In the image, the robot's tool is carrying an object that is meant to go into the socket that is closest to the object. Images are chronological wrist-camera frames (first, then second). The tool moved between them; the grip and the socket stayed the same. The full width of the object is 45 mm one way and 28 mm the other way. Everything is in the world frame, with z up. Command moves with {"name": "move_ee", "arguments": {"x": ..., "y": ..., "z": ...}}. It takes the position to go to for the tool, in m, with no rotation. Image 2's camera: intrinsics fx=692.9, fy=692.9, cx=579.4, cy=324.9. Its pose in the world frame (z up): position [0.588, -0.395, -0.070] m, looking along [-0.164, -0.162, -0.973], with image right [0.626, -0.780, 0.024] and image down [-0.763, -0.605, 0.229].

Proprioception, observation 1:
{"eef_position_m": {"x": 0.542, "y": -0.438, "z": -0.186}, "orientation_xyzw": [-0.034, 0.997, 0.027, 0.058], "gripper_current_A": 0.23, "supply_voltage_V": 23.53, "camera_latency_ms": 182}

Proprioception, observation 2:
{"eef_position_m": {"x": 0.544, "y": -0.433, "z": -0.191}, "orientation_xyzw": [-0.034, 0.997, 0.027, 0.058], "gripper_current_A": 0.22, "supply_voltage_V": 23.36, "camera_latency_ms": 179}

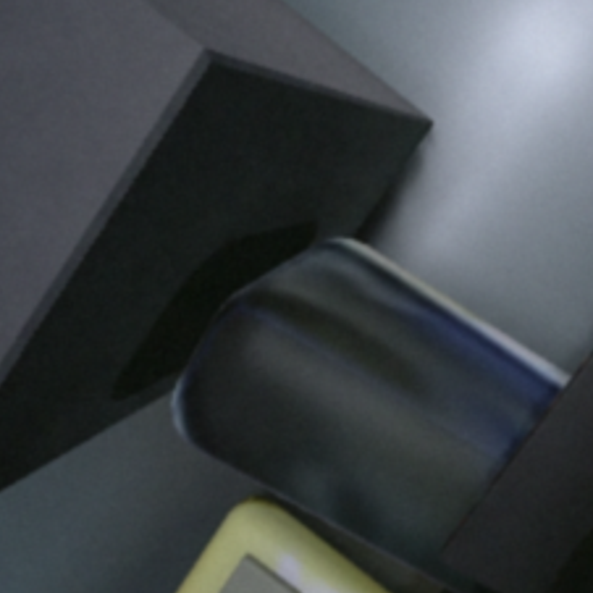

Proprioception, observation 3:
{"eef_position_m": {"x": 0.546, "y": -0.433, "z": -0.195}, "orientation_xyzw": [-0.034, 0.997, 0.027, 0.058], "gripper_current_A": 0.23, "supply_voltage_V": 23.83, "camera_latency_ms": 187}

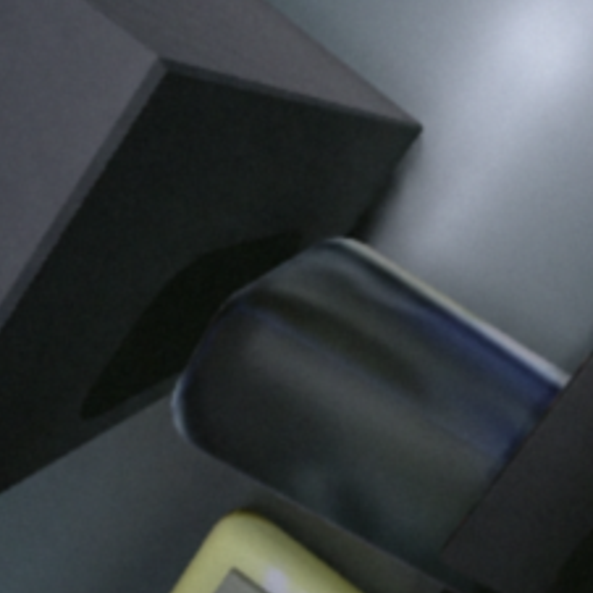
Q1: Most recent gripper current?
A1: 0.23 A

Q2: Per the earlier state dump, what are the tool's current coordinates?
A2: {"x": 0.546, "y": -0.433, "z": -0.195}
